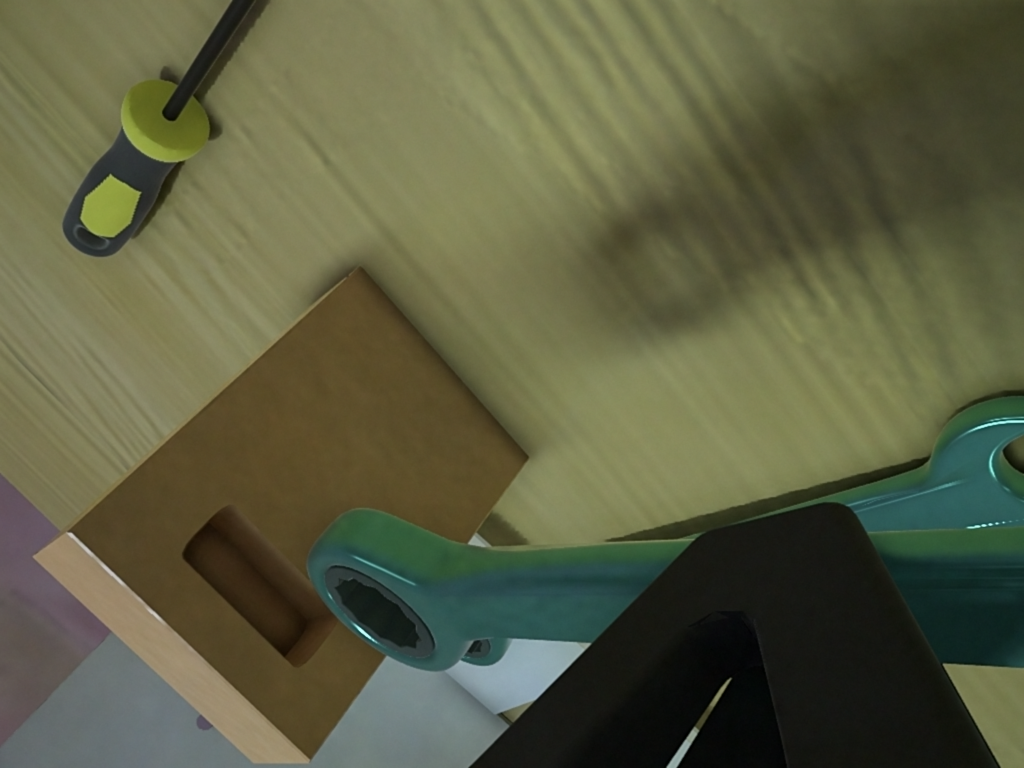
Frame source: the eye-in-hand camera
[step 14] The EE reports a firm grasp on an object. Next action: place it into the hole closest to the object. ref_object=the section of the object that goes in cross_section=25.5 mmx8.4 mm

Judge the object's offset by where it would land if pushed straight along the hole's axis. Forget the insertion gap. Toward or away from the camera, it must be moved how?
Away from the camera

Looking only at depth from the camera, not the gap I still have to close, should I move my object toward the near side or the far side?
Toward the far side.

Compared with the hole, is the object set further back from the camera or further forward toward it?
Further forward

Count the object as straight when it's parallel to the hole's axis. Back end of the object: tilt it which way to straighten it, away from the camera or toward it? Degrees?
Toward the camera, 2°

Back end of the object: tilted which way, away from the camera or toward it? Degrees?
Away from the camera, 2°

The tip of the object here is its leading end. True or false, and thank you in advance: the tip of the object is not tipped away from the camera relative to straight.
True

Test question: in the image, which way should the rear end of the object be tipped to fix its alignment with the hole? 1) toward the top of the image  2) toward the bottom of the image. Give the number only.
1

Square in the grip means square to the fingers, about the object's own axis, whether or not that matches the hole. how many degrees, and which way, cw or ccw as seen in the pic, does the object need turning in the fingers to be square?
2° cw

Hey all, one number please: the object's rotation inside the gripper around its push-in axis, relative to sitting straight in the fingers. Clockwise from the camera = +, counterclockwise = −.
-2°

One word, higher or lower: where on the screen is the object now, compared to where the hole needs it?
lower

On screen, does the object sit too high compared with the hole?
No
